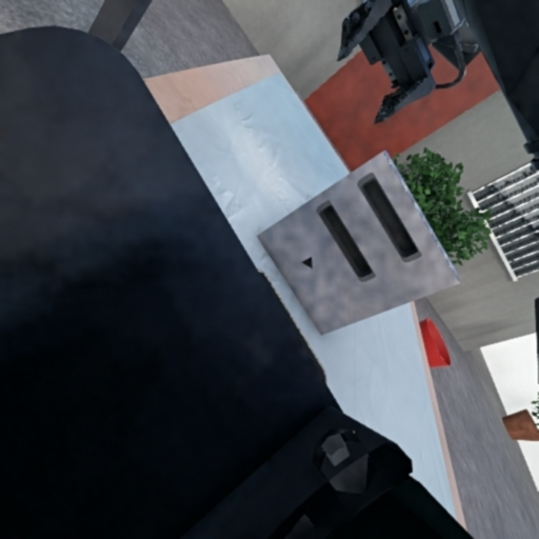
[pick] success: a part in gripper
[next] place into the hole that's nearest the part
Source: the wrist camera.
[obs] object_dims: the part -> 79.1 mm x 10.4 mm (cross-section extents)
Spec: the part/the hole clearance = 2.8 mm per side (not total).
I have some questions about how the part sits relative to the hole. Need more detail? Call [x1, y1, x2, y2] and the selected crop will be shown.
[190, 150, 460, 420]
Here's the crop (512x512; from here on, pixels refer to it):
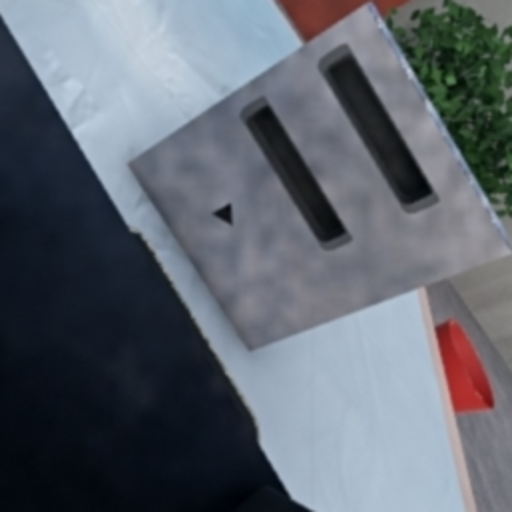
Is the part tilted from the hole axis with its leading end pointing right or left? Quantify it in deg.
0 deg
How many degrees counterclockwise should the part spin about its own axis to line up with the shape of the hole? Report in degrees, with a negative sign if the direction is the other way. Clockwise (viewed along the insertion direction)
0
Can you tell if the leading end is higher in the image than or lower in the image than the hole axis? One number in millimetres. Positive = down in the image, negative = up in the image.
0
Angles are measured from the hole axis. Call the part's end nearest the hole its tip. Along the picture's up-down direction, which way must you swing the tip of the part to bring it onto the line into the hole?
Upward
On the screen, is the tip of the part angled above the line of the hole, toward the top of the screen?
No
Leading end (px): [190, 331]
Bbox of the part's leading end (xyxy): [119, 227, 261, 429]
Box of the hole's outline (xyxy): [246, 105, 344, 242]
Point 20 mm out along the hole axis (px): [288, 187]
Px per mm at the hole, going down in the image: 1.7
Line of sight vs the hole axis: 19 deg
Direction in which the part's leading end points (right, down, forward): [0.40, -0.30, 0.87]
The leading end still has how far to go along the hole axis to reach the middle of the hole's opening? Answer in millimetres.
Unclear at this size: about 144 to 179 mm. A closer look would help.
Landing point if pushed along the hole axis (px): [292, 175]
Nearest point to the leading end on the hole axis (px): [195, 333]
